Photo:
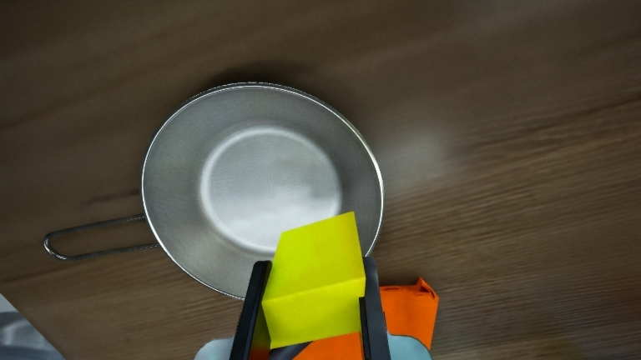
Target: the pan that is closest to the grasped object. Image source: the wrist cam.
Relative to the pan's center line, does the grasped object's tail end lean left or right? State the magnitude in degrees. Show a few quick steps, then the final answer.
Leading end at [317, 243]
30 mm back along its center line: [313, 293]
If it were straight, that would be at [316, 288]
The difference has a component of 1.0 px left
At about 2.46 px/mm, that's 1.0 / 2.46 = 0.4 mm
Its tail end leans asin(0.4 / 30) = 1° that way, so its leading end points right
=> Left, 1 degree
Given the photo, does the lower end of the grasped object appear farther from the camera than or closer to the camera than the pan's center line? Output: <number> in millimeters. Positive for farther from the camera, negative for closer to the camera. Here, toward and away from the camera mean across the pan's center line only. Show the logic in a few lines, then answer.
Leading end at [317, 243], pan at [265, 212]
Gap along the axis ≈ 13.9 mm
Pushed straight in, it lands at [317, 229]
Its miss has a component of 5.2 px farther from the camera
Scale that way ≈ 1.52 px/mm
Offset = 5.2 / 1.52 = 3.4 mm
=> 3.4
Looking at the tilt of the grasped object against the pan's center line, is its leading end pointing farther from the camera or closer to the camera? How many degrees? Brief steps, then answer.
If it were straight, the grasped object would be seen about 36° from end-on
It's seen about 41° from end-on
Its tail end leans 41 - 36 = 5° farther from the camera, so its leading end points closer to the camera
=> Closer, 5 degrees
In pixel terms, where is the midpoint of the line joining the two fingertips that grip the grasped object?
[314, 270]
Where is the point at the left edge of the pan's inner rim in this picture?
[145, 187]
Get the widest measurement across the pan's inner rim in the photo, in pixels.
238 px
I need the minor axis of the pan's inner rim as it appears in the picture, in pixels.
206 px
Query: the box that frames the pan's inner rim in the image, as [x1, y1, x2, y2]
[145, 88, 380, 299]
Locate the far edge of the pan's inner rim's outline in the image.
[249, 297]
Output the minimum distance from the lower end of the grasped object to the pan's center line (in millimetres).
31.6 mm
